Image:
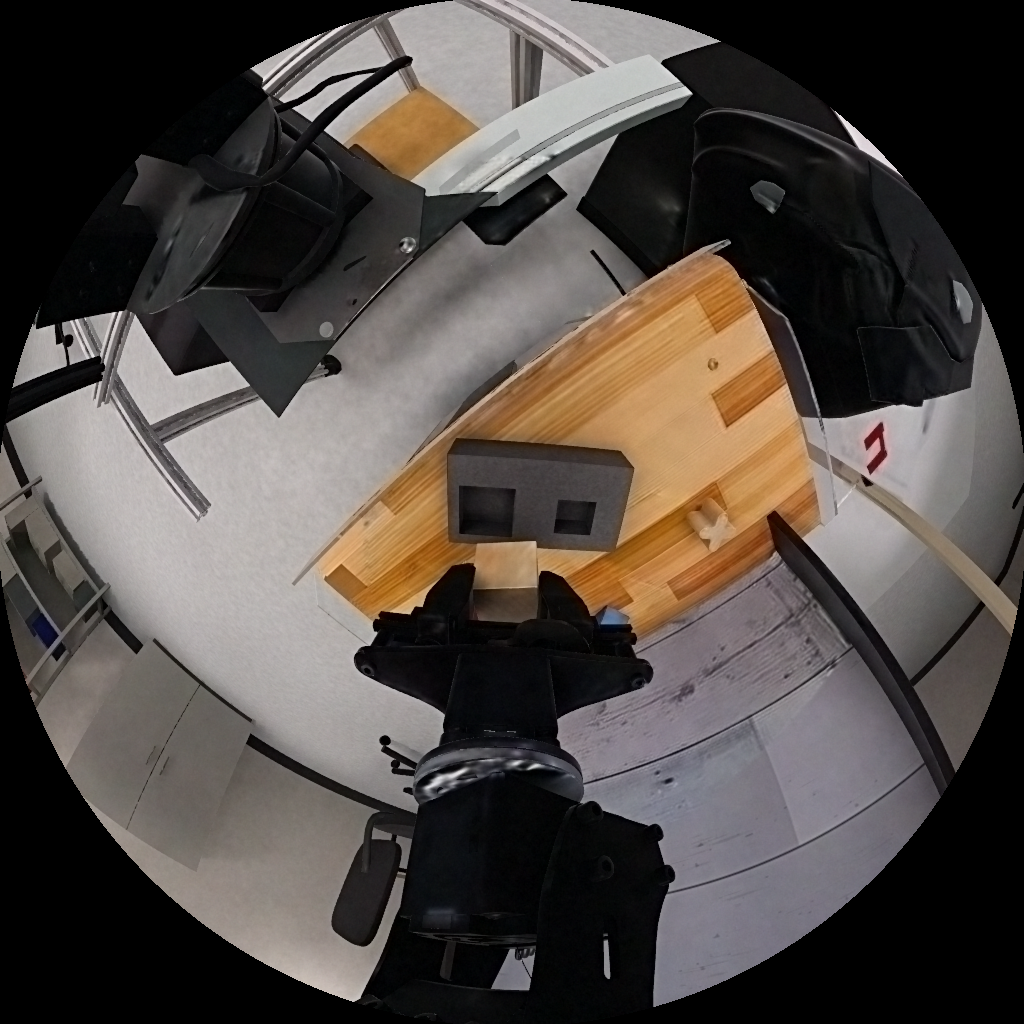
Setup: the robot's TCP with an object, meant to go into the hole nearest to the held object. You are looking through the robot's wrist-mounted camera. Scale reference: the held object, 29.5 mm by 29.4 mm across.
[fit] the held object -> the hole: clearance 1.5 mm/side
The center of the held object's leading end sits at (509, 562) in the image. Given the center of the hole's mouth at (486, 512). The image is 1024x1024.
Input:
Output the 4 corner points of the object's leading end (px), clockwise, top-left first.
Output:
(476, 542), (536, 540), (538, 579), (485, 581)
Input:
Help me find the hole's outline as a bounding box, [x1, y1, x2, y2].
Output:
[459, 485, 515, 537]
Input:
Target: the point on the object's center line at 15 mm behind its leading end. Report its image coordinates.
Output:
(508, 584)
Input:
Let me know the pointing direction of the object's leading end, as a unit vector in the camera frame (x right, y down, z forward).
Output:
[0.03, -0.62, 0.79]
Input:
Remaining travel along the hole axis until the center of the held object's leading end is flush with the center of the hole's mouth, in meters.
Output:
0.035 m
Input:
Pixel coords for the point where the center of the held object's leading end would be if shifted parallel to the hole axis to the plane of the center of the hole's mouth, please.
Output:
(510, 527)
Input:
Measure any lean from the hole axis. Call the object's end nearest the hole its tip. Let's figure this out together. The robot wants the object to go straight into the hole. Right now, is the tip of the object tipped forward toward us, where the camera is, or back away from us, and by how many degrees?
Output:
Forward toward us, 10 degrees.
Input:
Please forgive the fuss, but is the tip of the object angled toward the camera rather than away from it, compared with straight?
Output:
Yes
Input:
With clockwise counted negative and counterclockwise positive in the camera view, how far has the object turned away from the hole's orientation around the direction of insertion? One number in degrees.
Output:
+9°
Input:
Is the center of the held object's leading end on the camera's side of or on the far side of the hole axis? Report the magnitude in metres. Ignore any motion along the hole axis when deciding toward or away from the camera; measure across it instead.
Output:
0.009 m to the far side
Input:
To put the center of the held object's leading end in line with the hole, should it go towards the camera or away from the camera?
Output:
Towards
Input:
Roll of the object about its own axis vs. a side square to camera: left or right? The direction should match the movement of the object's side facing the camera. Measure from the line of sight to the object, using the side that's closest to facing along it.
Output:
Left
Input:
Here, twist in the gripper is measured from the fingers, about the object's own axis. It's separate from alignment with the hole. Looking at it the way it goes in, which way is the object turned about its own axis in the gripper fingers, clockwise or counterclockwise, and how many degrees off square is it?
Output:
8° counterclockwise
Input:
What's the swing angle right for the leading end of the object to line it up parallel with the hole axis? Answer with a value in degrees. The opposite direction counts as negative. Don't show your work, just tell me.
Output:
0
